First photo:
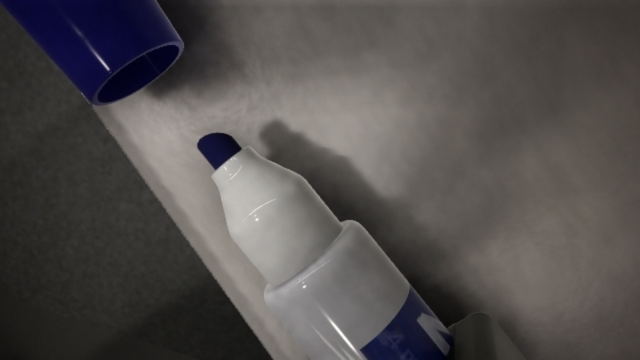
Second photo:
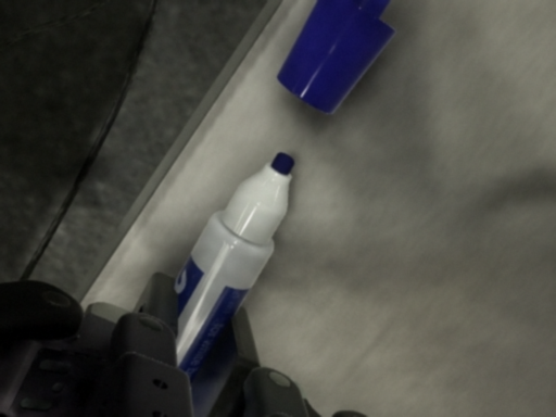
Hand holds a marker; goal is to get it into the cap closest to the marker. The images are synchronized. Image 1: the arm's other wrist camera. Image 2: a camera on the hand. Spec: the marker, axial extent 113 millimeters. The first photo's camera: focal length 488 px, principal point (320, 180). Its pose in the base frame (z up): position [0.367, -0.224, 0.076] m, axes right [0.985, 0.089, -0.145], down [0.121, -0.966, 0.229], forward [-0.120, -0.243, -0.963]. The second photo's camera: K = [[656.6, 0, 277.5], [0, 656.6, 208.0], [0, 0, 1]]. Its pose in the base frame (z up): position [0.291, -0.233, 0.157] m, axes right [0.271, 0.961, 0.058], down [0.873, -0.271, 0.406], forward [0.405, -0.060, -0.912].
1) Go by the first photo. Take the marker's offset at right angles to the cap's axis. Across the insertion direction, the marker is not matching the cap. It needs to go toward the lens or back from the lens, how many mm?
Back from the lens, 4.8 mm.
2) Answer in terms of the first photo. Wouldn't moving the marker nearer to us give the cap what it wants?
No
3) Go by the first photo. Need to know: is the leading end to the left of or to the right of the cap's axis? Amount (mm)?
Right, 1.9 mm
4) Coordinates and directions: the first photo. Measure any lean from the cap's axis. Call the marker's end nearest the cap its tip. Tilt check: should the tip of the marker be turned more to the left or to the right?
right
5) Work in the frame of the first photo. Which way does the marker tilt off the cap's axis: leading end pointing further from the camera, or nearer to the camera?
Further
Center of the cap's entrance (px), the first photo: (139, 74)
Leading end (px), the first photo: (204, 136)
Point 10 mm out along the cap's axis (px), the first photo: (183, 131)
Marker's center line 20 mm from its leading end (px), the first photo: (296, 249)
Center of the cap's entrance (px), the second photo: (304, 95)
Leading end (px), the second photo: (288, 153)
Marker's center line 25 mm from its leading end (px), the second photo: (238, 240)
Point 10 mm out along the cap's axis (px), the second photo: (281, 130)
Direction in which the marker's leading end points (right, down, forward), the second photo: [0.49, -0.82, -0.30]
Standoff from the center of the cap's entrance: 12.9 mm
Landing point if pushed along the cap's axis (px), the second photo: (319, 107)
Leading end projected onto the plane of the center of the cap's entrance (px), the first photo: (145, 58)
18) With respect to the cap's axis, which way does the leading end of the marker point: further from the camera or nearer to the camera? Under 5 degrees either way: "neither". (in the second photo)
neither
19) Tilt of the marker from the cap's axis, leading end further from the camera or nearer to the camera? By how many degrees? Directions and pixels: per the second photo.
Further, 1 degree
